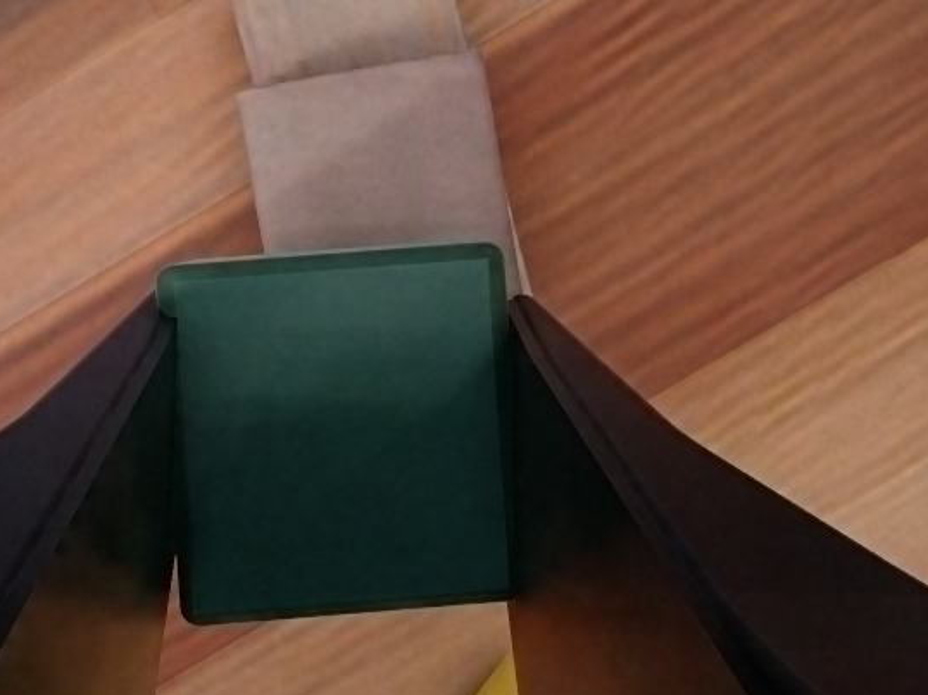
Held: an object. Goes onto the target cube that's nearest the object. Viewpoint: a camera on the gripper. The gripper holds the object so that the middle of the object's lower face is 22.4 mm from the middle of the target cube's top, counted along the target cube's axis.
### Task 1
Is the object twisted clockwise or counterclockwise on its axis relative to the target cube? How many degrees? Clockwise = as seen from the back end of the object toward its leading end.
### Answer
Clockwise, 6°
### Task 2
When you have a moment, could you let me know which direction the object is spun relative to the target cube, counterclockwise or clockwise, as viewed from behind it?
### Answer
Clockwise
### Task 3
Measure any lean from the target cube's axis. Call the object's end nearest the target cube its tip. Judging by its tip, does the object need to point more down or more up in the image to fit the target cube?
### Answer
up
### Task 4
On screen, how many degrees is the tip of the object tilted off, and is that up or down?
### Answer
5°, down
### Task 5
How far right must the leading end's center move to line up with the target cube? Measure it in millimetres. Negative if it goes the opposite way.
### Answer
5.5
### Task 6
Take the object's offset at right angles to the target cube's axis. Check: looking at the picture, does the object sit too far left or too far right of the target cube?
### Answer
Too far left
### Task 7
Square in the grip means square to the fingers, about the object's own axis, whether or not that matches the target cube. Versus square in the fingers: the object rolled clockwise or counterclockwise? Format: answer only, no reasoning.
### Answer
Counterclockwise
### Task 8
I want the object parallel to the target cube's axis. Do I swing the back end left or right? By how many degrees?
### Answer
0°
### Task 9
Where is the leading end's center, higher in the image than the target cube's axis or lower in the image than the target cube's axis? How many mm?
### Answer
Lower, 18.2 mm
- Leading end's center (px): [335, 396]
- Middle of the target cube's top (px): [381, 198]
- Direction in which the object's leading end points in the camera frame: [-0.03, -0.03, 1.00]
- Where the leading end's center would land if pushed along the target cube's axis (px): [333, 356]
